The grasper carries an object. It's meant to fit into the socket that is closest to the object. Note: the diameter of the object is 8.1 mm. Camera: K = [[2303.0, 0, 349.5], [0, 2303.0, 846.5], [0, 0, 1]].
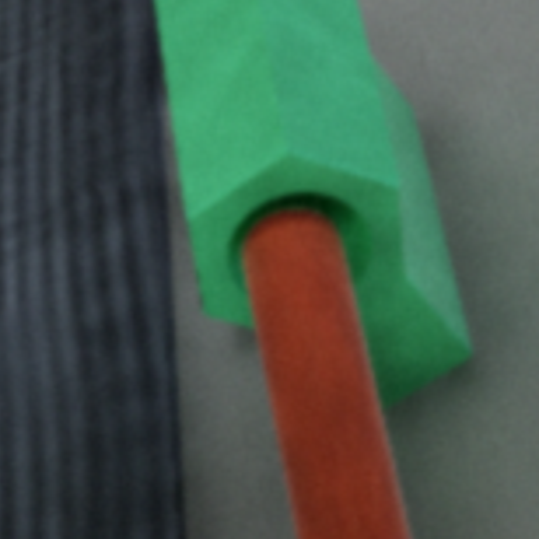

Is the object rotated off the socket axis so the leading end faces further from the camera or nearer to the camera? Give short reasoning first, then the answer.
If it were straight, the object would be seen about 39° from end-on
It's seen about 43° from end-on
Its back end leans 43 - 39 = 4° further from the camera, so its leading end points nearer to the camera
Answer: Nearer
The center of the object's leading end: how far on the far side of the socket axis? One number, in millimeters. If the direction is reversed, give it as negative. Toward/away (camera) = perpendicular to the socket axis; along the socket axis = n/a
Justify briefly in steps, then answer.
Leading end at (290, 244), socket at (299, 252)
Gap along the axis ≈ 1.1 mm
Pushed straight in, it lands at (289, 235)
Its miss has a component of 18.8 px nearer to the camera
Scale that way ≈ 10.0 px/mm
Offset = 18.8 / 10.0 = 1.9 mm
Answer: -1.9
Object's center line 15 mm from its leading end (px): (319, 380)
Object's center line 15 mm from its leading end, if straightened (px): (314, 371)
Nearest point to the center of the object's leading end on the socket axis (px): (301, 261)
